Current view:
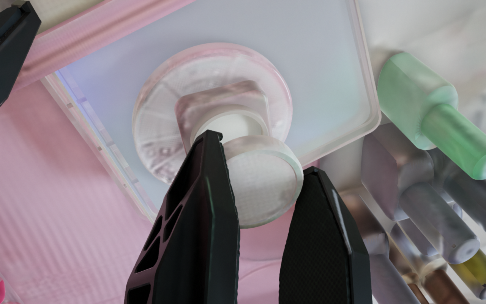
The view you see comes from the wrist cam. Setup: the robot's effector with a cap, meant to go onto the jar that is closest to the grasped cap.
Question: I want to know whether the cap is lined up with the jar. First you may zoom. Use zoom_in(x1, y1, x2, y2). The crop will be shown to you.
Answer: zoom_in(150, 70, 350, 270)
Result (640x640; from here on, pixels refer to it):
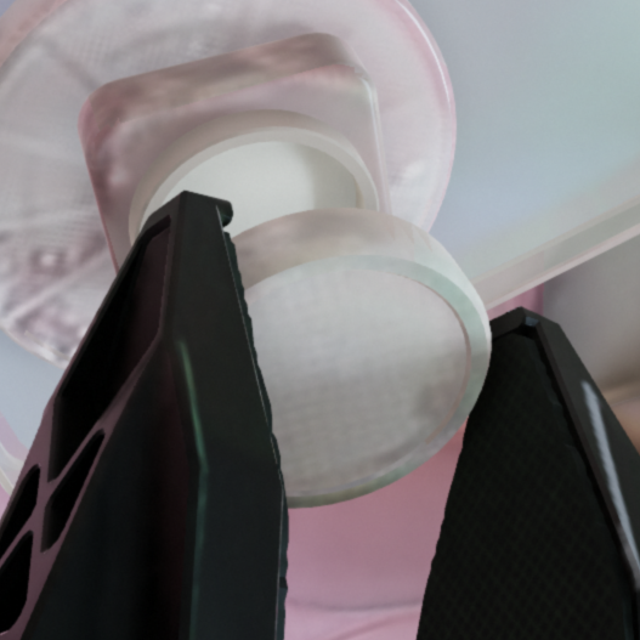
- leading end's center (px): [310, 345]
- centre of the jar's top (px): [261, 232]
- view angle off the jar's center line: 38 degrees
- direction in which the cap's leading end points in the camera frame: [-0.28, -0.55, 0.79]
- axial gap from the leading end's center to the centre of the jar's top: 21.1 mm
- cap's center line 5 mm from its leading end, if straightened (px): [326, 379]
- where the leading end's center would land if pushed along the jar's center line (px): [251, 219]

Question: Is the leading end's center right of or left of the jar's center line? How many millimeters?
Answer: left, 0.3 mm

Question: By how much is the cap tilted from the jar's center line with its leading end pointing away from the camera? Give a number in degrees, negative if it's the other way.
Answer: 1

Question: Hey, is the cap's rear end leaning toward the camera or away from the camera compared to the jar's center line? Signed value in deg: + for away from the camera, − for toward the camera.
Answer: -1

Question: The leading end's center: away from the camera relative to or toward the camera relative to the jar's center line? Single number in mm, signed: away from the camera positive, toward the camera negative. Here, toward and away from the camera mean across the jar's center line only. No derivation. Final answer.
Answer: -2.1

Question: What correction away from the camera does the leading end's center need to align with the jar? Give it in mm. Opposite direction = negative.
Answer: 2.1
